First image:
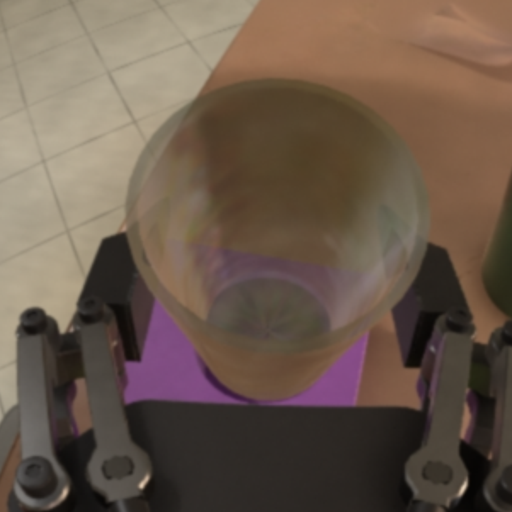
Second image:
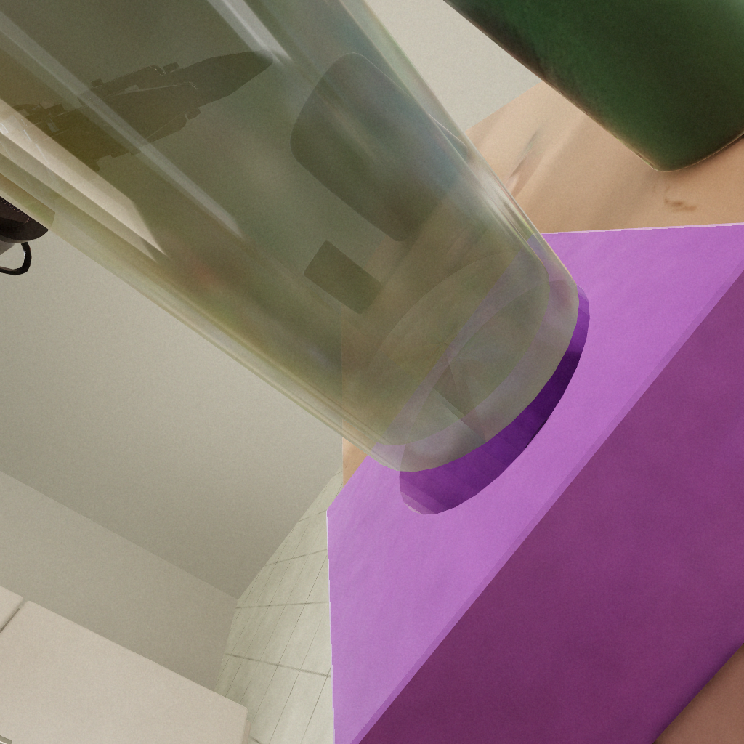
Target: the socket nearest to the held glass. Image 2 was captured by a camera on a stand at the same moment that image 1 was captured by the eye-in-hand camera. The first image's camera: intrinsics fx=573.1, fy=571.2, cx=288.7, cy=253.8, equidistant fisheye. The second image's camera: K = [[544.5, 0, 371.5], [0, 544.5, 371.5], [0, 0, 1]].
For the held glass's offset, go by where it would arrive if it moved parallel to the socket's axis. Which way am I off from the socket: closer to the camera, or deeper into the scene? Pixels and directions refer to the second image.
Closer to the camera.
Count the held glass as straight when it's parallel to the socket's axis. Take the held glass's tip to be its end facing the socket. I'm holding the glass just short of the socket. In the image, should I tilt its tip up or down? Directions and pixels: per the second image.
Up
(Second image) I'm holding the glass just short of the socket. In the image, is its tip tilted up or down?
Down
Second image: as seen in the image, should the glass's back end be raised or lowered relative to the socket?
it should be lowered.
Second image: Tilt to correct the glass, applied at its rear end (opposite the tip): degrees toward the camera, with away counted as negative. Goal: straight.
-11.9°
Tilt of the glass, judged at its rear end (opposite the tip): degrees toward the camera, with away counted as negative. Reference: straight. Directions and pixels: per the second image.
11.9°
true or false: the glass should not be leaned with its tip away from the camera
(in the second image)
true
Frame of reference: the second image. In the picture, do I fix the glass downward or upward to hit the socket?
Fix it downward in the picture.
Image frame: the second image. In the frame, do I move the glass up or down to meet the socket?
down
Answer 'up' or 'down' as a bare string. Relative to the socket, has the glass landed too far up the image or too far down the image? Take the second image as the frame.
up
